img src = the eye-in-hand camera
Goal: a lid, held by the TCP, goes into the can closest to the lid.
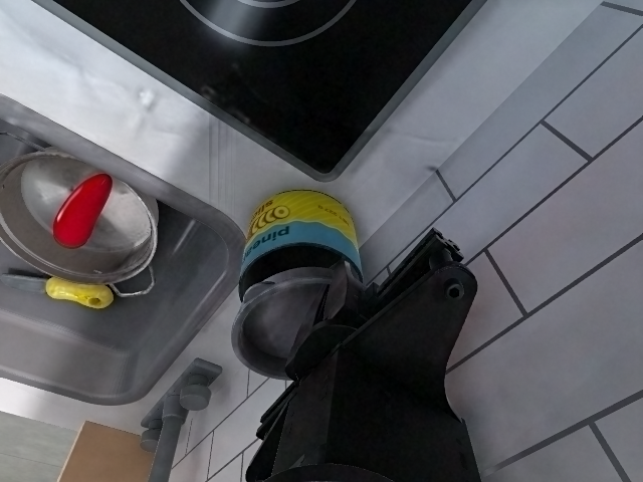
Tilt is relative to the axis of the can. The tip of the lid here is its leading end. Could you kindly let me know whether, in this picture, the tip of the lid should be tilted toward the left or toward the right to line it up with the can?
The tip should be tilted toward the right.
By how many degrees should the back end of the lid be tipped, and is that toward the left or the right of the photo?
9°, toward the left.
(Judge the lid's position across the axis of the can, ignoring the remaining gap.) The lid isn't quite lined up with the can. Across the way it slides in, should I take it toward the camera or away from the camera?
away
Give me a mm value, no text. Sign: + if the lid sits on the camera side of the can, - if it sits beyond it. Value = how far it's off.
3.2
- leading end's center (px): (302, 315)
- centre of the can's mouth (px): (301, 292)
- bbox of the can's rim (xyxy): [242, 245, 360, 331]
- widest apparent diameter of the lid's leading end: 126 px
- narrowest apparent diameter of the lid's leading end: 88 px
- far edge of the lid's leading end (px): (302, 356)
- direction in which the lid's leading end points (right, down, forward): [-0.19, -0.57, 0.80]
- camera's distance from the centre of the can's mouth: 21.4 cm
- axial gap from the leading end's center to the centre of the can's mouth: 18.8 mm
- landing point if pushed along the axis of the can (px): (301, 287)
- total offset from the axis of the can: 3.2 mm
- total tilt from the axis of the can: 9°
